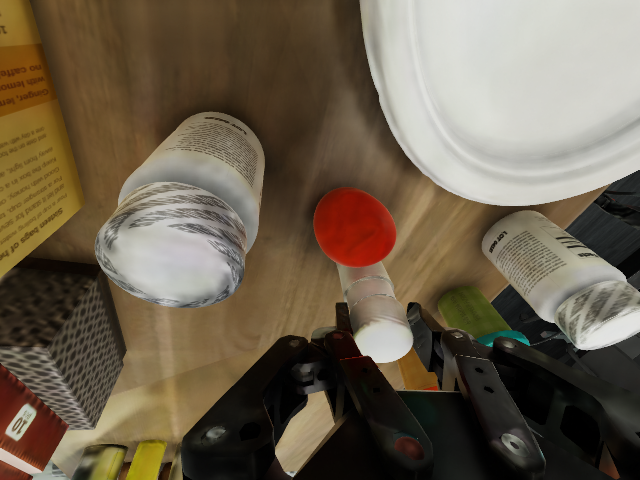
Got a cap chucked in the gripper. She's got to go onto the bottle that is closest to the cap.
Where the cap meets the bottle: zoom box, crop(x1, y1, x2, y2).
crop(310, 260, 420, 370)
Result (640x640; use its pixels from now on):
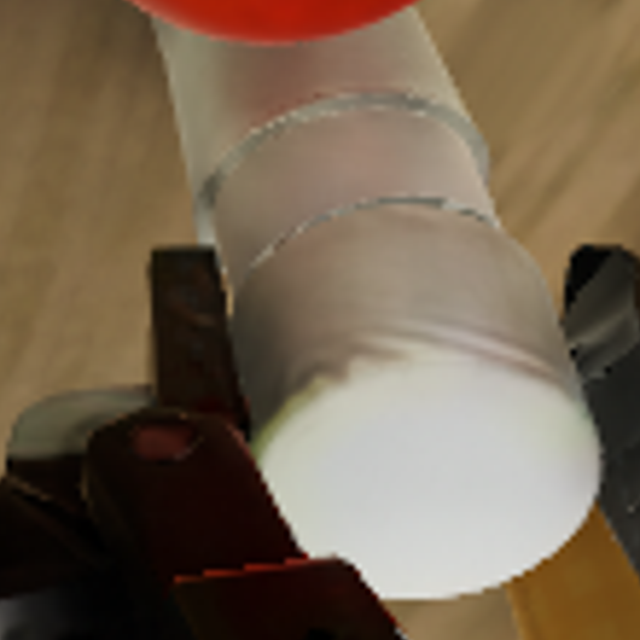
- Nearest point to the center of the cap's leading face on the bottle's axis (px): (388, 338)
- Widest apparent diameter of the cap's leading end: 325 px
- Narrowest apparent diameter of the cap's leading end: 236 px
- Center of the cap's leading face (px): (387, 329)
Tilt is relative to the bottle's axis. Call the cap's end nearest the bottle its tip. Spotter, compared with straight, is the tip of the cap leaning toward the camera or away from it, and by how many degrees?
Away from the camera, 11°
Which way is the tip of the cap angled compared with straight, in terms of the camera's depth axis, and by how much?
Away from the camera, 11°
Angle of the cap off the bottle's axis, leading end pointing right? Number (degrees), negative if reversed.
3
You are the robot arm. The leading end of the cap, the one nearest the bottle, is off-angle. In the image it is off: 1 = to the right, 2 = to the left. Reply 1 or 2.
1
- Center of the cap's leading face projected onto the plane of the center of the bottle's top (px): (372, 281)
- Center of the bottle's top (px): (373, 290)
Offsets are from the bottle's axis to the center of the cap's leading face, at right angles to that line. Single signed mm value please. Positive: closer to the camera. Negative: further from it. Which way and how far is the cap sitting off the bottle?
1.6
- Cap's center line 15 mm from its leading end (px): (416, 448)
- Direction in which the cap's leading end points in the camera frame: [0.01, -0.49, 0.87]
